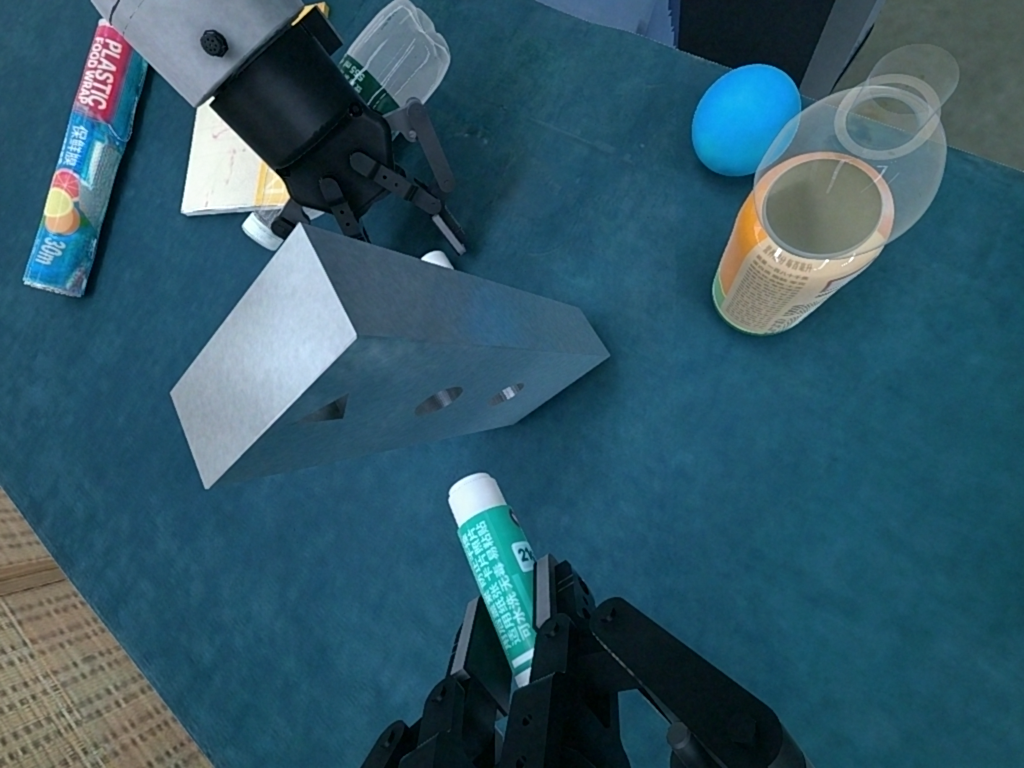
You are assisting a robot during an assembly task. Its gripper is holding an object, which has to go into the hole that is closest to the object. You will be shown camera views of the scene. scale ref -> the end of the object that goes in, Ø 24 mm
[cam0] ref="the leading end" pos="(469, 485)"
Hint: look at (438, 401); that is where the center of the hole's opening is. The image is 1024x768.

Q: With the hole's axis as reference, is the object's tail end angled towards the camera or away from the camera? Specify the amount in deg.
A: Towards, 16 degrees

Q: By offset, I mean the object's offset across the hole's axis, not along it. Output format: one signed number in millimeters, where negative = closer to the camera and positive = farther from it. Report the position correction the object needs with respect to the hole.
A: 4

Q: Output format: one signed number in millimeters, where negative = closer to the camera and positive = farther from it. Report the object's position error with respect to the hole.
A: -4

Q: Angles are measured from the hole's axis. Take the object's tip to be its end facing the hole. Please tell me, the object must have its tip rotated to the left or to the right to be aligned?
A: To the left.

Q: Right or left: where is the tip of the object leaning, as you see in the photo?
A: right
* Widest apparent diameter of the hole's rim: 55 px
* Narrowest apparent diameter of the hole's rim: 16 px
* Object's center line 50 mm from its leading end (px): (519, 599)
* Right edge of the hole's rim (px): (462, 388)
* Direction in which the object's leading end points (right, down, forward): [-0.42, -0.75, 0.52]

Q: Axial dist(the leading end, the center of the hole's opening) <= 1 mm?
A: No
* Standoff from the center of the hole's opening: 41 mm
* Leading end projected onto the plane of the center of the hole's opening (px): (427, 404)
